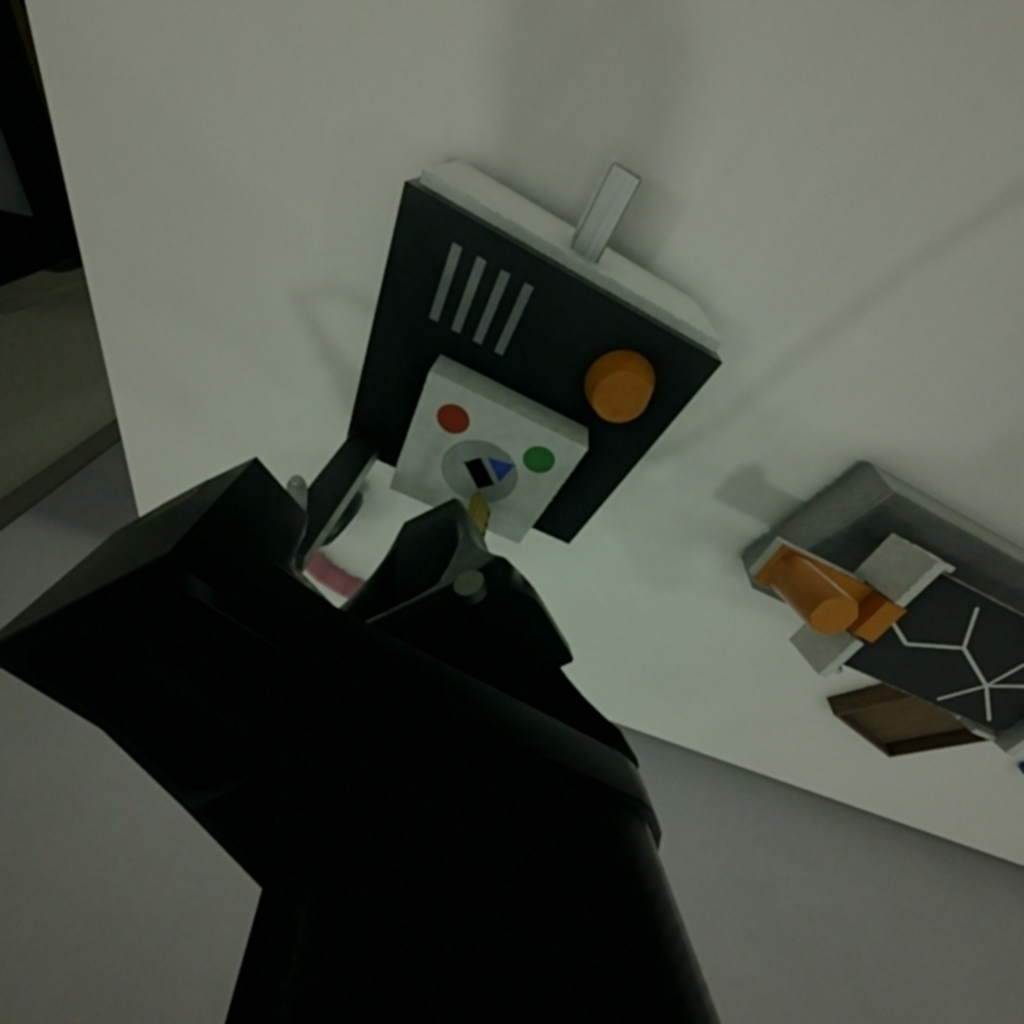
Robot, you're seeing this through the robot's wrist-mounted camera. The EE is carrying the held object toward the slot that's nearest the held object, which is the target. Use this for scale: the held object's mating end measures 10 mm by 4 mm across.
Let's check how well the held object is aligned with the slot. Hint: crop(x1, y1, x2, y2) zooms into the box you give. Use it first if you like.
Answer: crop(430, 430, 550, 550)
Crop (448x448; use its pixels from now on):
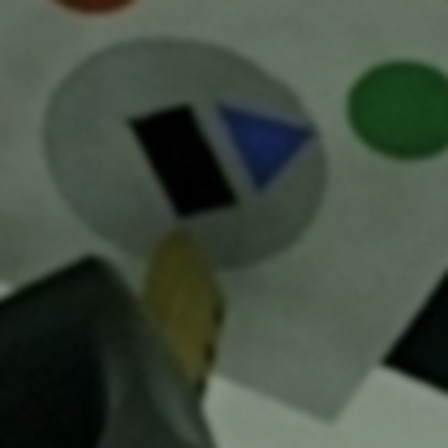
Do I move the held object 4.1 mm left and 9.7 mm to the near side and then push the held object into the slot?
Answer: No. Turn the held object 4° clockwise, as seen from its back end. Then make that move, and guide it straight in.
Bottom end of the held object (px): (195, 257)
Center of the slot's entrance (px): (183, 162)
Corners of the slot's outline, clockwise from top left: (133, 122), (187, 108), (233, 201), (180, 213)
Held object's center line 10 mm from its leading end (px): (179, 318)
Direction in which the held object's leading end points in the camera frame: [0.11, -0.64, 0.76]
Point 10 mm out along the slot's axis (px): (164, 222)
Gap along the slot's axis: 2.6 mm
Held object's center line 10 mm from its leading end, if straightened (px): (177, 319)
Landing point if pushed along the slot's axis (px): (200, 242)
